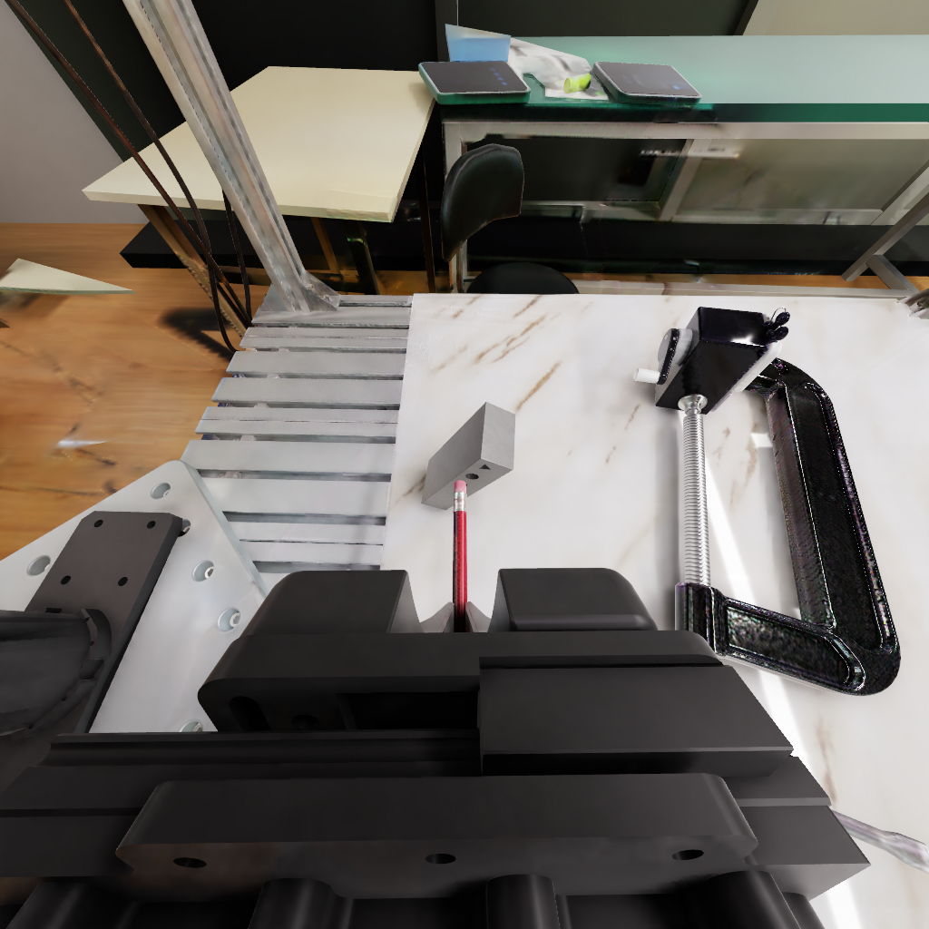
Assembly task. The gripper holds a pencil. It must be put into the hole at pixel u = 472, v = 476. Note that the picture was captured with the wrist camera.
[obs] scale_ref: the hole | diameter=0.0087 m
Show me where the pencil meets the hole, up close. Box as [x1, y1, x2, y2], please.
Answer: [410, 430, 520, 540]
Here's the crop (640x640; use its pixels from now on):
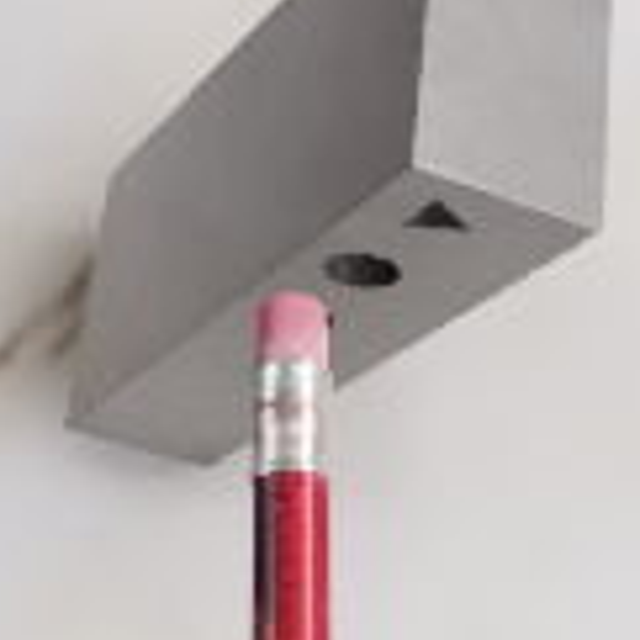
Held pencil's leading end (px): (291, 305)
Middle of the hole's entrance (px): (361, 271)
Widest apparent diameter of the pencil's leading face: 71 px
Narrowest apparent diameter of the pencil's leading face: 32 px
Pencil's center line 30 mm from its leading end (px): (291, 591)
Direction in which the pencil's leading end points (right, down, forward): [-0.01, -0.86, 0.50]
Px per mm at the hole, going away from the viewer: 3.9
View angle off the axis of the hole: 64°
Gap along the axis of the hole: 10.8 mm
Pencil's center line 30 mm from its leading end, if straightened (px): (256, 593)
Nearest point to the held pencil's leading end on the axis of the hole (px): (352, 360)
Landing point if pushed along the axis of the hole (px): (303, 212)

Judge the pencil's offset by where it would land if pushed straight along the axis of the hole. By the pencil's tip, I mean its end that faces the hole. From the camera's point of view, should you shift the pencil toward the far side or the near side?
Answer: The far side

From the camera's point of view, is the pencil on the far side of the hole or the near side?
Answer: The near side
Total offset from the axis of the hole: 14.4 mm
